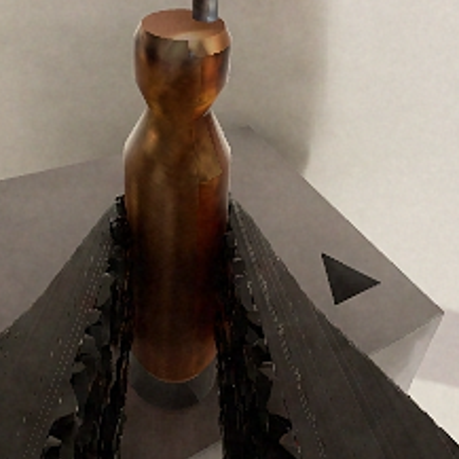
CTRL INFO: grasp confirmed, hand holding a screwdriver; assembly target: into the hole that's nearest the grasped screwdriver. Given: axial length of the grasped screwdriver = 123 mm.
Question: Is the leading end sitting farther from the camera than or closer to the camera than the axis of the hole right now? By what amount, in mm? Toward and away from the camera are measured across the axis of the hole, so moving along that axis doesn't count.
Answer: 0 mm
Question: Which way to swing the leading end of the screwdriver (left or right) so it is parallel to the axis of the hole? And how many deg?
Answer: Left, 5°
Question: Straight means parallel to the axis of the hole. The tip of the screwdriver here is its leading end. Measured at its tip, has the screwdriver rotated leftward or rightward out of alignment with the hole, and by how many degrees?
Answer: Rightward, 5°
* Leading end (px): (173, 344)
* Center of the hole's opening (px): (170, 359)
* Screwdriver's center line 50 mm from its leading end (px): (179, 125)
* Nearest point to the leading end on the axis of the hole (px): (173, 343)
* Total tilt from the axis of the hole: 5°
